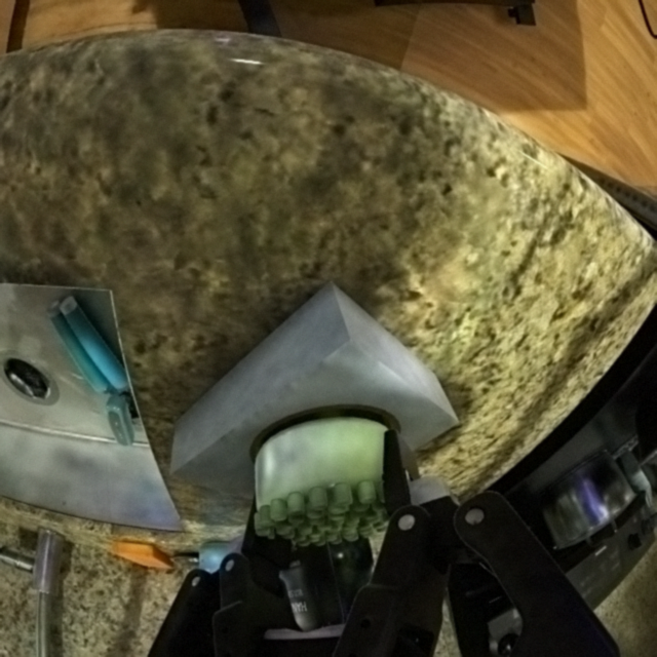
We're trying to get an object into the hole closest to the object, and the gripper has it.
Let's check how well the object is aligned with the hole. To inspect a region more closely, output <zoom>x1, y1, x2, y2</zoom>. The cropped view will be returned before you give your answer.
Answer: <zoom>200, 240, 500, 540</zoom>
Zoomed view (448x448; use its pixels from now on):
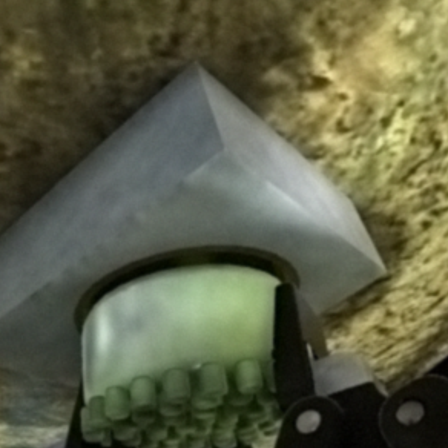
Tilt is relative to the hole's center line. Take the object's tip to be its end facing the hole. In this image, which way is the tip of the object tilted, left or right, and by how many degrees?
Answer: Right, 1.7 degrees
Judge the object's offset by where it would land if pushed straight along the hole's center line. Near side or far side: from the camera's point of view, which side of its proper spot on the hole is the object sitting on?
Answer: Near side
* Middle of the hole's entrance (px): (189, 313)
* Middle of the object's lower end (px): (188, 317)
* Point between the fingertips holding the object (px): (198, 337)
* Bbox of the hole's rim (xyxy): [83, 252, 290, 356]
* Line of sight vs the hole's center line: 62.2 degrees
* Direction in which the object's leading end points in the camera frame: [-0.15, -0.64, 0.76]
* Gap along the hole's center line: 2 mm
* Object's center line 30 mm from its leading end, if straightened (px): (209, 413)
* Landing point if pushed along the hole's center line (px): (187, 310)
